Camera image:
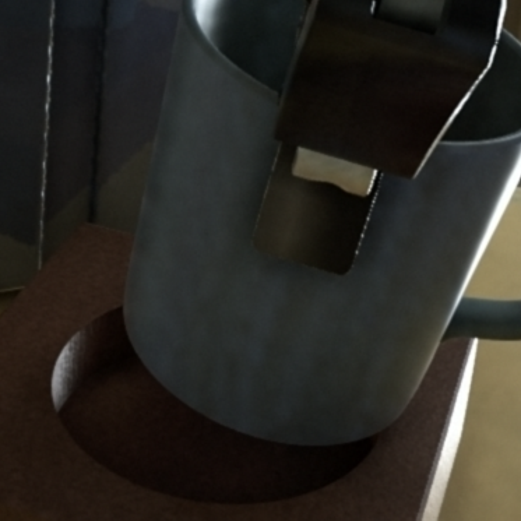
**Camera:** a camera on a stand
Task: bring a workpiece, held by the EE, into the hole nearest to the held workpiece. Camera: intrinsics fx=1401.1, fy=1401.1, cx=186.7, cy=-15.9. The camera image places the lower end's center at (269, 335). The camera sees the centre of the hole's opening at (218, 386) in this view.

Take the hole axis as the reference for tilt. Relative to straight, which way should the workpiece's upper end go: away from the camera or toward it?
Its upper end should go away from the camera.
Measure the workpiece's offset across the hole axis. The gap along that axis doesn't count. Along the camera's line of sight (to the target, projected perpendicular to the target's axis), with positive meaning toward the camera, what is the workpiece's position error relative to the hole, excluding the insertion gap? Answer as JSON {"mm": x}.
{"mm": -8.1}
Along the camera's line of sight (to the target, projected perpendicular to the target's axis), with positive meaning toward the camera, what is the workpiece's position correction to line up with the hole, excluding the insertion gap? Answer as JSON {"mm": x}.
{"mm": 8.1}
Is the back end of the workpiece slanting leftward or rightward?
It slants rightward.
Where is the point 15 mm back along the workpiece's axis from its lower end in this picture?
(284, 289)
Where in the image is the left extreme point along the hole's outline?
(53, 366)
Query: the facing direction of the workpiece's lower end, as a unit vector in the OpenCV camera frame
[-0.23, 0.88, 0.42]
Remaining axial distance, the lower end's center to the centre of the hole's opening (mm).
11.7 mm
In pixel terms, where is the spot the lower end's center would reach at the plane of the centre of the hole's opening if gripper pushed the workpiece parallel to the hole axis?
(265, 372)
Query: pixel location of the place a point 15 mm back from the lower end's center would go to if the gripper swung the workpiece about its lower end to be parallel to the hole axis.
(274, 285)
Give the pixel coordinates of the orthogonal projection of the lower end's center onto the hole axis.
(222, 348)
